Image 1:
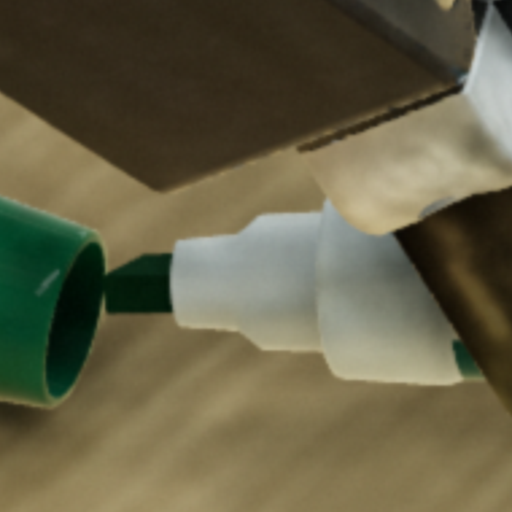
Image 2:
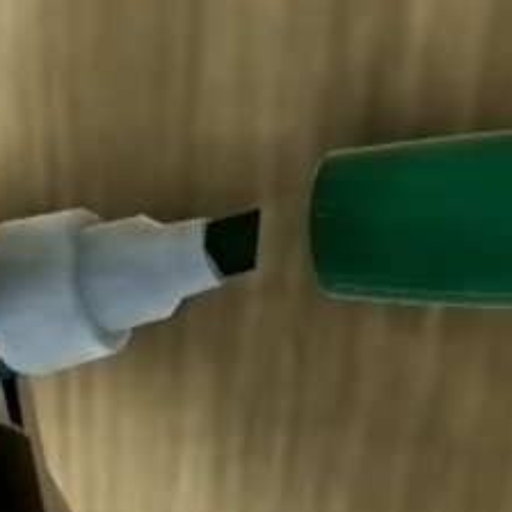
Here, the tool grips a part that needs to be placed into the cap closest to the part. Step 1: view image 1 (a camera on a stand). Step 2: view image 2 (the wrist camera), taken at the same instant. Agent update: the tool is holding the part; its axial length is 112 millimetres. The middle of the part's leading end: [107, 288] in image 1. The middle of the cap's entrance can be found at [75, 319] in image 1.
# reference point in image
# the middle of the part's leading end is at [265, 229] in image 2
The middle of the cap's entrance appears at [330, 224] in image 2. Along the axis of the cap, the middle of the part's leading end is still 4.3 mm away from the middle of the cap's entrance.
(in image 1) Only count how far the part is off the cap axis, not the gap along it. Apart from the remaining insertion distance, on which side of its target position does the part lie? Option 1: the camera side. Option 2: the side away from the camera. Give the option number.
1
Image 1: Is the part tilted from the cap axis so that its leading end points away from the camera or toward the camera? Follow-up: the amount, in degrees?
toward, 2°
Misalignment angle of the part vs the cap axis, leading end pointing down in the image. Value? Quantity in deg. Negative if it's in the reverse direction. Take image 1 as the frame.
15
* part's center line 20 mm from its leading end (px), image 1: [343, 286]
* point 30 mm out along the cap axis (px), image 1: [410, 407]
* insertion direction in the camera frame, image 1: [-0.93, -0.24, 0.29]
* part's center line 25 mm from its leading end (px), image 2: [49, 285]
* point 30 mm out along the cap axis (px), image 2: [79, 224]
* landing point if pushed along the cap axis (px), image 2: [305, 229]
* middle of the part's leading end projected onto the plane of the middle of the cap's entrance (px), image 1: [59, 275]
